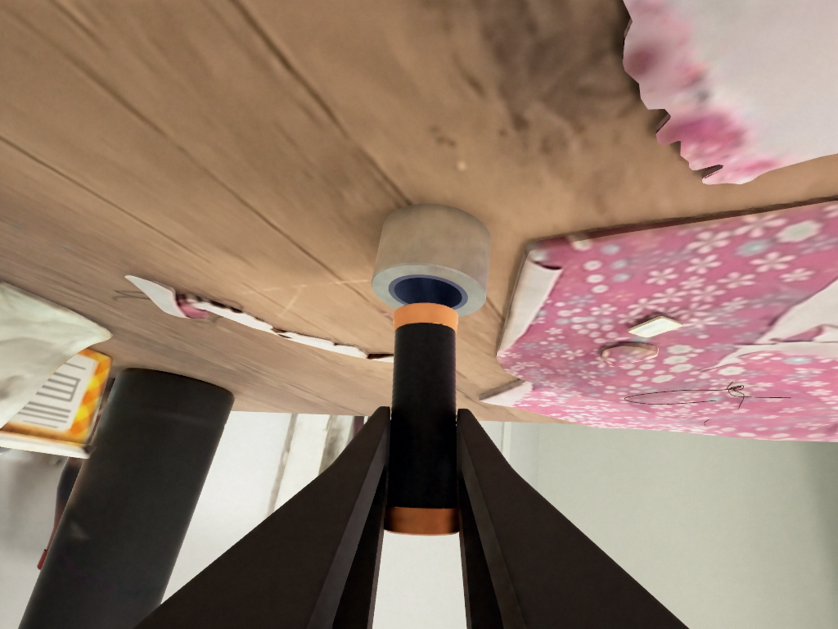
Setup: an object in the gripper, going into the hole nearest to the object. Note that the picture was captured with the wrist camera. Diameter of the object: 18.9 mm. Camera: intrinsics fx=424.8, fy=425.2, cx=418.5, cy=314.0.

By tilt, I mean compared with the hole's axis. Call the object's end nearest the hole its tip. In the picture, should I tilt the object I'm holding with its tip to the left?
No
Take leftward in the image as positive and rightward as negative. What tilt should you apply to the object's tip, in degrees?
-7°
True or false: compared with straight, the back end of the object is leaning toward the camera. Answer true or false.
false
